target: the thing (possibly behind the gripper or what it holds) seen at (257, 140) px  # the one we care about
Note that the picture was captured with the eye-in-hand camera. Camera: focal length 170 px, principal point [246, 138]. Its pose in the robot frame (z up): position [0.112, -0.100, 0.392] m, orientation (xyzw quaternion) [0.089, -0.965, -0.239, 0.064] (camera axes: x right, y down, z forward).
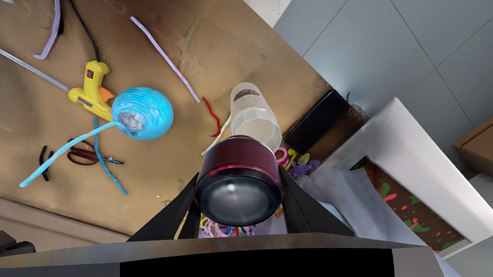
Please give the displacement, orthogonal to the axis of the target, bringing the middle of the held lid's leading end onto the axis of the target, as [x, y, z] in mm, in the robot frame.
[-23.4, -0.9, 0.0]
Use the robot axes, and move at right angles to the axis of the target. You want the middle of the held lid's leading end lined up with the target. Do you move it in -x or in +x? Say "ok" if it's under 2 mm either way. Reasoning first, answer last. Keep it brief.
Move right ≈ 22.1 mm, along [-0.93, -0.37, 0.00]
Move away from the camera ≈ 7.7 mm, along [-0.37, 0.93, 0.00]
x: 22.1 × -0.93 + 7.7 × -0.37 = -23.4 mm
Final answer: -x
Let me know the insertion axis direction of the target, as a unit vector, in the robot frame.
[0.00, 0.00, -1.00]
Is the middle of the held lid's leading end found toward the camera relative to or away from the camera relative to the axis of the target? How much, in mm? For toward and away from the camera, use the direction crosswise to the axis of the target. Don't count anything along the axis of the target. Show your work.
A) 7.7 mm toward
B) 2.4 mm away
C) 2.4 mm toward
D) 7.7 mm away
Leading end at [240, 152], target at [257, 140]
Gap along the axis ≈ 32.5 mm
Pushed straight in, it lands at [239, 138]
Its miss has a component of 5.4 px toward the camera
Scale that way ≈ 0.7 px/mm
Offset = 5.4 / 0.7 = 7.7 mm
Final answer: A
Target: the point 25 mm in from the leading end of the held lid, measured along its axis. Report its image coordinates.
[240, 168]
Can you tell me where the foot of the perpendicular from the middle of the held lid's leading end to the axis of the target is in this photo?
[261, 154]
